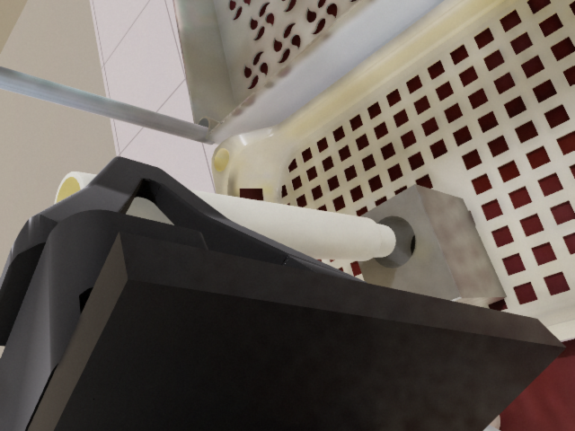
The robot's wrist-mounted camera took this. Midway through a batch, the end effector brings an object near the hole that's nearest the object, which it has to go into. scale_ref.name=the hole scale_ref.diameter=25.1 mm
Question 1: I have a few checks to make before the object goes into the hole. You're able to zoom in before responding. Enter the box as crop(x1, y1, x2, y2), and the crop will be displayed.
crop(280, 170, 450, 340)
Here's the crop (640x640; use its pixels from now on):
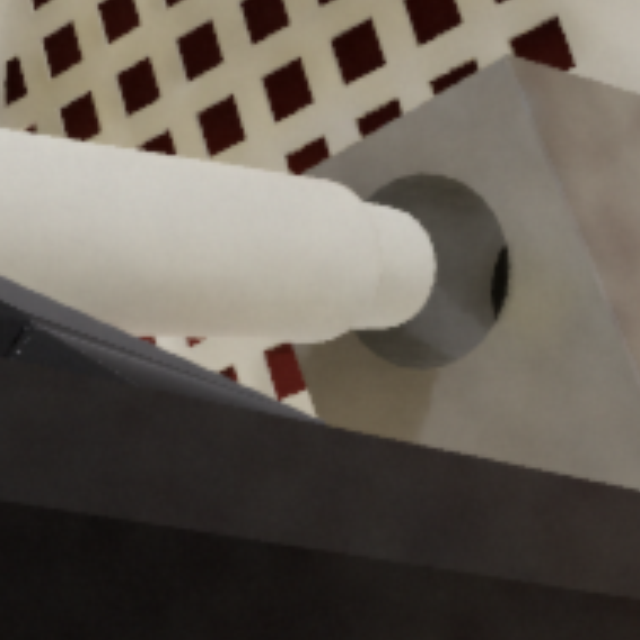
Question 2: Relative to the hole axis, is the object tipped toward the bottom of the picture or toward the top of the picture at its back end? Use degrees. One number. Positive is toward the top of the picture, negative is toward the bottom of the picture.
-1
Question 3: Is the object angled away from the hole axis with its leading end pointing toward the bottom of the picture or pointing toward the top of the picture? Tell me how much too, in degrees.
Up, 1°
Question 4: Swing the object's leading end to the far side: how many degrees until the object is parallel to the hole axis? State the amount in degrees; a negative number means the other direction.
1
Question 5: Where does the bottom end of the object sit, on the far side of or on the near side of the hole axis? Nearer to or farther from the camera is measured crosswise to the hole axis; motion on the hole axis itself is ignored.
Near side
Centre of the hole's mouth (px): x=420, y=271
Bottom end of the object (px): x=382, y=267
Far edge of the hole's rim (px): x=338, y=260
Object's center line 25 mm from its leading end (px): x=257, y=255
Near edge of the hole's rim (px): x=508, y=282
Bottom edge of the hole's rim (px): x=408, y=369
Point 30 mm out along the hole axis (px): x=281, y=252
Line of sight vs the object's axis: 34°
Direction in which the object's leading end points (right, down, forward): [0.70, 0.09, 0.71]
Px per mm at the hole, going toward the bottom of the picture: 7.8
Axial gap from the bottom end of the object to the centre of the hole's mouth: 12.3 mm
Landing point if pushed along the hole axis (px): x=436, y=274
